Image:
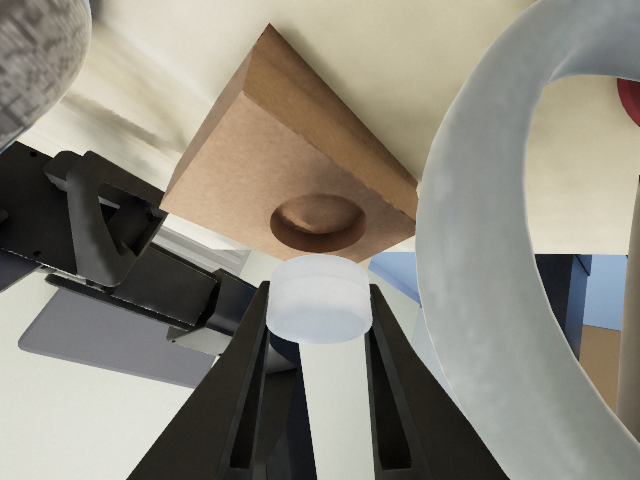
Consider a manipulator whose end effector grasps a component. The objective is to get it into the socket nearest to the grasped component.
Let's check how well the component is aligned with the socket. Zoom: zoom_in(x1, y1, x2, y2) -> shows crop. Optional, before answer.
zoom_in(170, 150, 410, 390)
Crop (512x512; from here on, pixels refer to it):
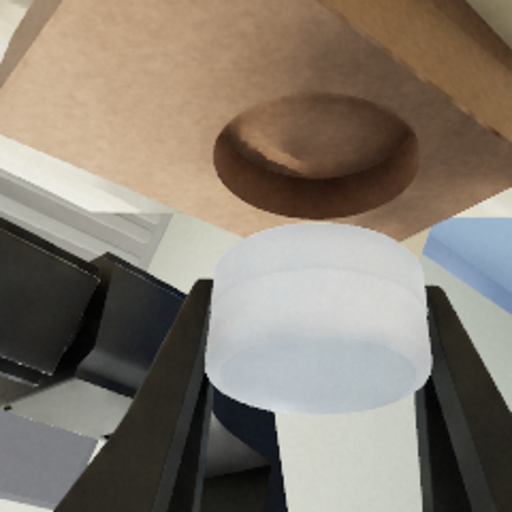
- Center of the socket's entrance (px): (317, 164)
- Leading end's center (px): (318, 281)
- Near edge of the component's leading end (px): (318, 220)
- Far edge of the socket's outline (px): (317, 219)
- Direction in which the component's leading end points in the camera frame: [0.00, -0.78, 0.62]
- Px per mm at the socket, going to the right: 4.8
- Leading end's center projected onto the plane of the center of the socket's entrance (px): (318, 187)
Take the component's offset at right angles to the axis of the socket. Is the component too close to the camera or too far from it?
Too far
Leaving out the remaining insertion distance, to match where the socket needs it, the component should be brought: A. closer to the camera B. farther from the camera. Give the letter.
A
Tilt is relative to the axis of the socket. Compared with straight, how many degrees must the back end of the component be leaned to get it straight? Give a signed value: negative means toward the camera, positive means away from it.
+4°
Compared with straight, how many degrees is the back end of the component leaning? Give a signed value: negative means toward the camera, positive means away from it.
-4°
